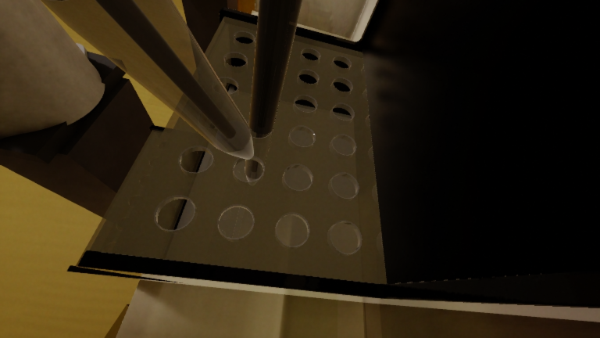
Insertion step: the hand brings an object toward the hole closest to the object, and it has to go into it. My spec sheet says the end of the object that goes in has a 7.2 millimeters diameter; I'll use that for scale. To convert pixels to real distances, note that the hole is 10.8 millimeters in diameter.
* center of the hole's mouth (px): (248, 168)
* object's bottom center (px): (249, 155)
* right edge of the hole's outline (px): (263, 168)
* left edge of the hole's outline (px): (233, 167)
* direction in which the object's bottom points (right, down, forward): [0.07, 0.28, 0.96]
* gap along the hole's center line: 9.9 mm
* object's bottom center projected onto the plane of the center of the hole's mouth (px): (248, 169)

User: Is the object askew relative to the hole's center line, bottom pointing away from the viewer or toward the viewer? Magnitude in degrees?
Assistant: 12 degrees away

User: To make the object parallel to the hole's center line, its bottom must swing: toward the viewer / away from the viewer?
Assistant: toward

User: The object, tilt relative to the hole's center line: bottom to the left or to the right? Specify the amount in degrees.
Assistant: 17 degrees right

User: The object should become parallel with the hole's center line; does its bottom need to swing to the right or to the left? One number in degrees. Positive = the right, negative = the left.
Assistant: -17
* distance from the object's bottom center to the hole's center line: 0.4 mm
